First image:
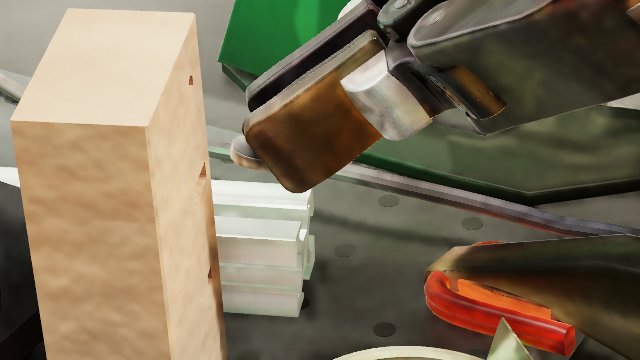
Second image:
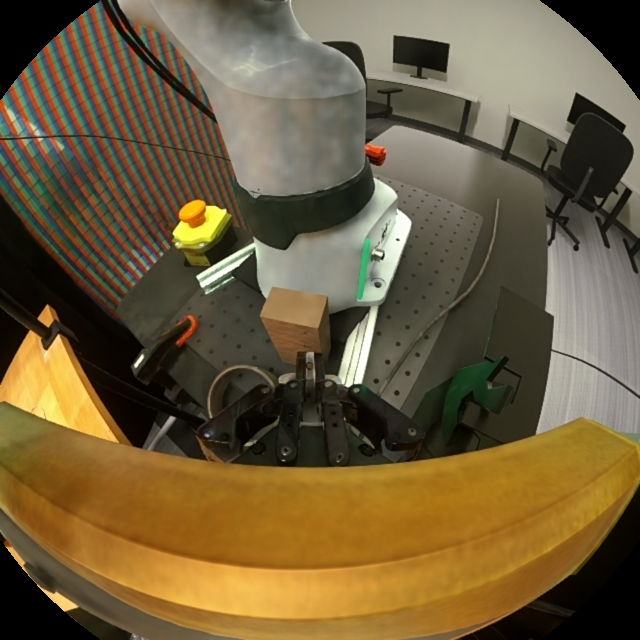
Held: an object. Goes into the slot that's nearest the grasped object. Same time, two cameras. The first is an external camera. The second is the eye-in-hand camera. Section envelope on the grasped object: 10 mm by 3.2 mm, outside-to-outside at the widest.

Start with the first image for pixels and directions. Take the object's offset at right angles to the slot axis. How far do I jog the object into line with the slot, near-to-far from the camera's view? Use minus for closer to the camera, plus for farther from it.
+2.3 mm
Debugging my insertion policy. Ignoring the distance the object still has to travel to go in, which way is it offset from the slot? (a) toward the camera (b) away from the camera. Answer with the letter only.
a
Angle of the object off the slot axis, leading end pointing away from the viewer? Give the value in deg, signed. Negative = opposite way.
-19
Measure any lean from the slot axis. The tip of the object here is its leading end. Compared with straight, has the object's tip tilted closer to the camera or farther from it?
Closer to the camera.
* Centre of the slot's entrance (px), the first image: (200, 184)
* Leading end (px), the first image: (230, 148)
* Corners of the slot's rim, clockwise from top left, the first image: (204, 160), (206, 178), (196, 207), (194, 189)
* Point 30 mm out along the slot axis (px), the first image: (328, 190)
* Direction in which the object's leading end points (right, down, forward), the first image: [-0.97, -0.18, -0.17]
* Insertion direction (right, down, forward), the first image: [-0.99, -0.05, 0.16]
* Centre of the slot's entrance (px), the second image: (310, 347)
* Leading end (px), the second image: (310, 351)
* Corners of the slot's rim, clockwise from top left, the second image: (303, 344), (316, 347), (317, 350), (304, 347)
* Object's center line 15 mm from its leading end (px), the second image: (309, 369)
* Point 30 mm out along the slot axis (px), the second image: (300, 379)
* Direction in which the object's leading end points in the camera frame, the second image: [0.03, -0.98, 0.22]
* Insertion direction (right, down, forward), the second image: [0.25, -0.85, 0.47]
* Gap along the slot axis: 7.2 mm
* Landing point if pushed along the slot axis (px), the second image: (312, 344)
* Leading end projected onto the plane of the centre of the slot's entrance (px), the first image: (200, 146)
